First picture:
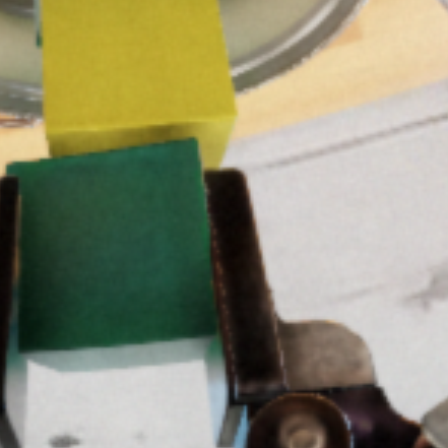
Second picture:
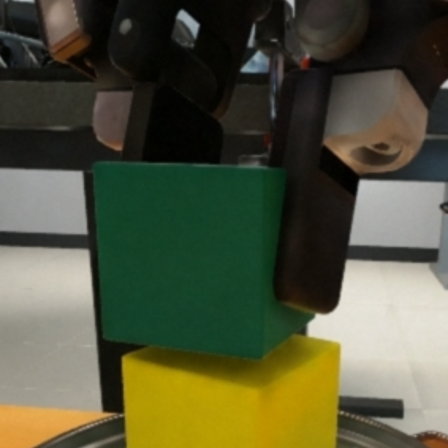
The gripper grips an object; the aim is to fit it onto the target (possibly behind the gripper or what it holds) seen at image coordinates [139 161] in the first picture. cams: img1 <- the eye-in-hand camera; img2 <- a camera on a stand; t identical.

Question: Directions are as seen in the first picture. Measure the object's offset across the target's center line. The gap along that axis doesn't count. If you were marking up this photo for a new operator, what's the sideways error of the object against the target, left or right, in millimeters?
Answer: Left, 3.9 mm
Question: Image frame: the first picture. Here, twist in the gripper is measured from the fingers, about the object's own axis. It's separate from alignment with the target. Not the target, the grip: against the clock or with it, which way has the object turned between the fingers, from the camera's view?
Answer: against
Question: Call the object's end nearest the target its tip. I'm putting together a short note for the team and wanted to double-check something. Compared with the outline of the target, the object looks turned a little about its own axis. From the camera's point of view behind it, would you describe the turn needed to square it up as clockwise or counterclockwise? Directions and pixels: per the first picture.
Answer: Clockwise
